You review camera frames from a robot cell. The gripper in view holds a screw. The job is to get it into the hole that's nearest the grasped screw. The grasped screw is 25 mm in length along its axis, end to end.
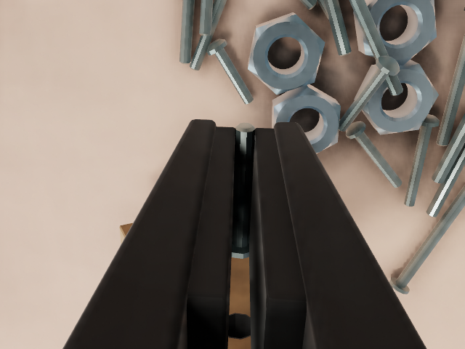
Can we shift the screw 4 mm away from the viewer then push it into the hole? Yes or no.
No. Swing the screw's rear end 8° away from the viewer, pivoting on its leading end. Then make that move, and guide it straight in.

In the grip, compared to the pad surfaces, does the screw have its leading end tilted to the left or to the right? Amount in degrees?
0°

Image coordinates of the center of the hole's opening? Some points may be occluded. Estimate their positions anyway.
(238, 325)

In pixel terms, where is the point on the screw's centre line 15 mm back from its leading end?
(242, 181)

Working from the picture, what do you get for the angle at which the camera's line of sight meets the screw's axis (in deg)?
49

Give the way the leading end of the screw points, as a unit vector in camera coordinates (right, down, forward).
[-0.02, 0.86, 0.52]

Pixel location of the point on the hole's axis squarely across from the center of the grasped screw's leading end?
(240, 241)

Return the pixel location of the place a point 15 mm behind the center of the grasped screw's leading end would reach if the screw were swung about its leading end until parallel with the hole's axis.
(242, 175)

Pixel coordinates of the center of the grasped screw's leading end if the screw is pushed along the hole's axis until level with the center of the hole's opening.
(237, 339)

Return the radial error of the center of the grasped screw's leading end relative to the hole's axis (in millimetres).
4
